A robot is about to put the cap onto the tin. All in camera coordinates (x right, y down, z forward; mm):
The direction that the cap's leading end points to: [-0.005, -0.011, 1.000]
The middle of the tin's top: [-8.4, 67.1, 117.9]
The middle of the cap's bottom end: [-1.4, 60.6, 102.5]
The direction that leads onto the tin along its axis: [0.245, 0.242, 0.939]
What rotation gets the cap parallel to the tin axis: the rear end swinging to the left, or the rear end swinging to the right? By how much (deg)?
14° left

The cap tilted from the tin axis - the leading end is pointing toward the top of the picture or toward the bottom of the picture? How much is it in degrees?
15° up

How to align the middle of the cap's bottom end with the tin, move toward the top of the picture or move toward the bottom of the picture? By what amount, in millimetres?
2.4 mm down

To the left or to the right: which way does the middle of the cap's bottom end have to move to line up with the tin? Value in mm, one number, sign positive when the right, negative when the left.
-10.9
